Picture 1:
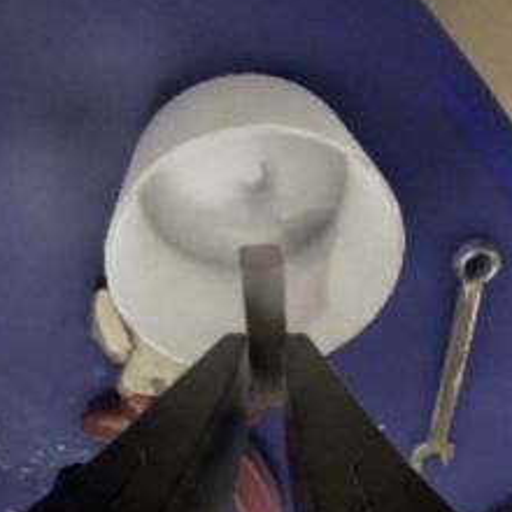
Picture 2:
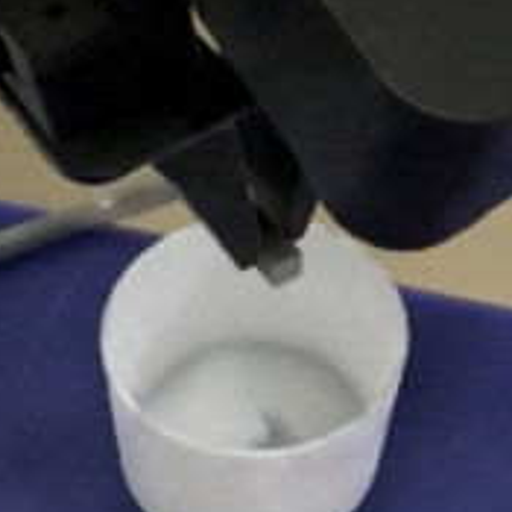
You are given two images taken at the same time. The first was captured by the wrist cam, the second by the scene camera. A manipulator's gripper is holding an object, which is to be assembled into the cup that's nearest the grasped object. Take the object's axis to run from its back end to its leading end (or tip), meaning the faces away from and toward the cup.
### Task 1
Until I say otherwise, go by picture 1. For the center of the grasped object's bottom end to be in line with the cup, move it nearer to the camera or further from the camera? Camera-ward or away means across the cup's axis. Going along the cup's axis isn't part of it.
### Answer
Further
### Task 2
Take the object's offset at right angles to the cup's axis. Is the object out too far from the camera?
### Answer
No
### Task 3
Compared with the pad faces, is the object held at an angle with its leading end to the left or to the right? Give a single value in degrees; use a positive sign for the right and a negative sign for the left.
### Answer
-8
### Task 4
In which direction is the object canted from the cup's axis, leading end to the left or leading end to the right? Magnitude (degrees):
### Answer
Left, 1°
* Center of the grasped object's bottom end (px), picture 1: [263, 319]
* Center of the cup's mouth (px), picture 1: [257, 268]
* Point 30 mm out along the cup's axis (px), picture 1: [270, 363]
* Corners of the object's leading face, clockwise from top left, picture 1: [237, 245], [279, 241], [284, 381], [250, 384]
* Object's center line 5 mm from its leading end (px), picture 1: [266, 337]
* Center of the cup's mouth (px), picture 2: [257, 324]
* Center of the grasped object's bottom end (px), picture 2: [243, 233]
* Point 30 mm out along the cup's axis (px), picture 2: [260, 228]
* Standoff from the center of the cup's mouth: 24 mm
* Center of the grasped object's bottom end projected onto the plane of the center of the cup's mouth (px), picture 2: [242, 309]
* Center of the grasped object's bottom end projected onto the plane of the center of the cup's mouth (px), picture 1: [253, 248]
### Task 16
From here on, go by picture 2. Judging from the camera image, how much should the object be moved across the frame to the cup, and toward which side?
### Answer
3 mm toward the right
